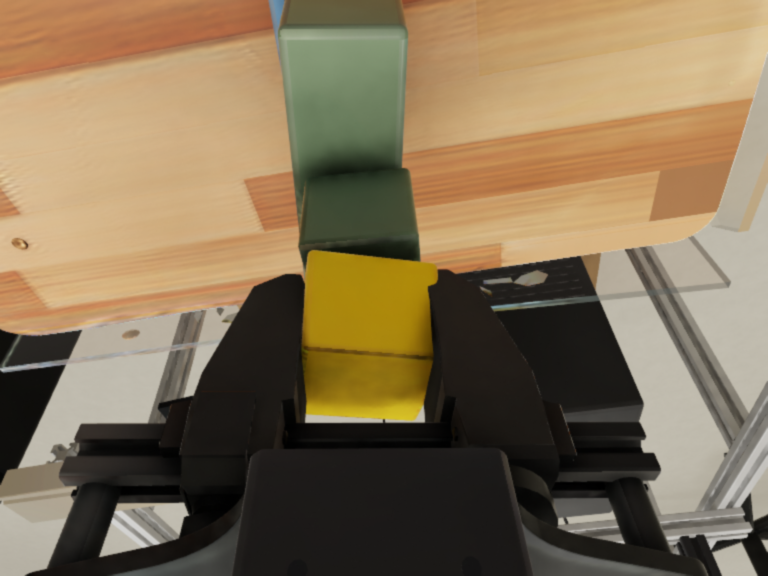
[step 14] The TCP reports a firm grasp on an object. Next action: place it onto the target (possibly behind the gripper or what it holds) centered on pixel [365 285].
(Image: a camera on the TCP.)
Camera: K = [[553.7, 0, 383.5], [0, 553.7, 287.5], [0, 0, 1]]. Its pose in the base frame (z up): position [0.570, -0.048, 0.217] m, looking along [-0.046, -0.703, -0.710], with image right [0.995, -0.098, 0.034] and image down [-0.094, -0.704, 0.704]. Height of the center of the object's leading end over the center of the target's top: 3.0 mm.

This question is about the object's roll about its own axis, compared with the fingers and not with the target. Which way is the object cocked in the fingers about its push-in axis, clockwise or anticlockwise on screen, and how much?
clockwise, 8°

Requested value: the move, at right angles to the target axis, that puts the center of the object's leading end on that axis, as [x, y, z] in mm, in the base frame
[0.3, 0.0, 0.0]

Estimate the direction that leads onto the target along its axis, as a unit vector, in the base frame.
[0.00, 0.00, -1.00]

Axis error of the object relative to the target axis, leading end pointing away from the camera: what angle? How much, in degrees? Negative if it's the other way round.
-6

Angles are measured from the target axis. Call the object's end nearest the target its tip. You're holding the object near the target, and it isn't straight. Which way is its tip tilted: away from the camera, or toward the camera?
toward

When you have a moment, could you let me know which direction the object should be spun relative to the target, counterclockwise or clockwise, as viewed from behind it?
Counterclockwise

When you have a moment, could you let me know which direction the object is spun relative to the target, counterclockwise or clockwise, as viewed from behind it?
Clockwise
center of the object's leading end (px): (364, 294)
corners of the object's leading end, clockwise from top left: (308, 247), (438, 261), (409, 332), (298, 323)
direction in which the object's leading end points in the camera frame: [-0.03, -0.78, 0.63]
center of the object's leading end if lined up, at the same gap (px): (365, 294)
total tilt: 6°
